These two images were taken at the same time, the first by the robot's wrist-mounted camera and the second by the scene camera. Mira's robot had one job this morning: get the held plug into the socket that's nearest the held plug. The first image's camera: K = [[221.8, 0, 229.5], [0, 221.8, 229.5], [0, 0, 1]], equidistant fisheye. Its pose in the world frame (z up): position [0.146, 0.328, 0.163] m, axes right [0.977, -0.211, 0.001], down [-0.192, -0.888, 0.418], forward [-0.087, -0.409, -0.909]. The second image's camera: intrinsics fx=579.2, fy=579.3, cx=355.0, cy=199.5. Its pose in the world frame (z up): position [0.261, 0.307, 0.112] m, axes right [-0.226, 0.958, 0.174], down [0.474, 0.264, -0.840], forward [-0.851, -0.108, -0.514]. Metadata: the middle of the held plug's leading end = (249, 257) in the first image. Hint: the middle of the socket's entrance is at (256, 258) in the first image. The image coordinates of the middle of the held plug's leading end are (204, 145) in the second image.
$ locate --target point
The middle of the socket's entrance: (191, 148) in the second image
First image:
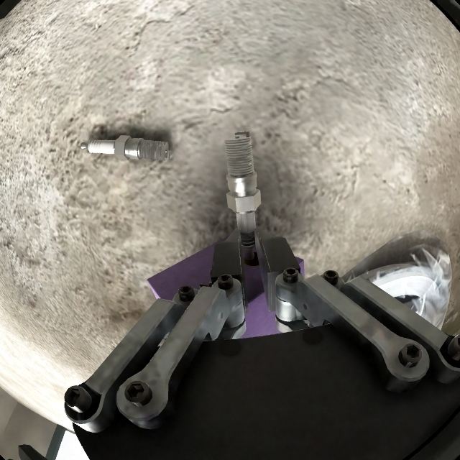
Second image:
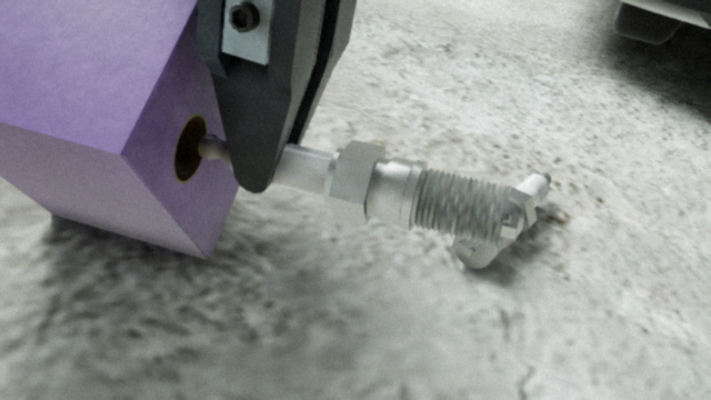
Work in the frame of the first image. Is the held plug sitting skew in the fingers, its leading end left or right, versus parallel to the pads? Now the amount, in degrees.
0°
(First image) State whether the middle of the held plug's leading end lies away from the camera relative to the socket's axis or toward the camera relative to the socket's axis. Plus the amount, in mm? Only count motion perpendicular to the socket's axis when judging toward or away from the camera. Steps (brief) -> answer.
The first image: leading end at (249, 257), socket at (256, 258)
The second image: leading end at (204, 145), socket at (191, 148)
Let g be the gap along the axis, d the offset away from the first image's camera, and s the offset to the right in the first image
s ≈ -4.0 mm
In the first image it looks 1.4 mm out along the axis: 0.84 g + 0.54 d + 0.01 s = 1.4
In the second image it looks -1.7 mm across the axis (down is positive): 0.85 d + 0.52 s = -1.7
Solving: g = 1.4 mm, d = 0.4 mm
Answer: 0.4 mm away
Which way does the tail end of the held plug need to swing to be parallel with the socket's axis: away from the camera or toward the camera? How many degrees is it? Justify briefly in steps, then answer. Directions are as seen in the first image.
If it were straight, the held plug would be seen about 58° from end-on
It's seen about 53° from end-on
Its tail end leans 58 - 53 = 5° toward the camera, so its leading end points away from the camera
Answer: 5° away
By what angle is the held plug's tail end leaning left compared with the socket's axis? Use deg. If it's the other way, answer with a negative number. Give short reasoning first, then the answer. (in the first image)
Leading end at (249, 257)
50 mm back along its center line: (242, 181)
If it were straight, that would be at (233, 180)
The difference has a component of 8.5 px right
At about 1.86 px/mm, that's 8.5 / 1.86 = 4.6 mm
Its tail end leans asin(4.6 / 50) = 5° that way, so its leading end points left
Answer: -5
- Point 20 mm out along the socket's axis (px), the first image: (250, 230)
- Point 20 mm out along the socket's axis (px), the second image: (270, 170)
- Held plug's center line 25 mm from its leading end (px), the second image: (298, 167)
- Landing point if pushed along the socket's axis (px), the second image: (198, 143)
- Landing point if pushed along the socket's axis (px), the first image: (249, 259)
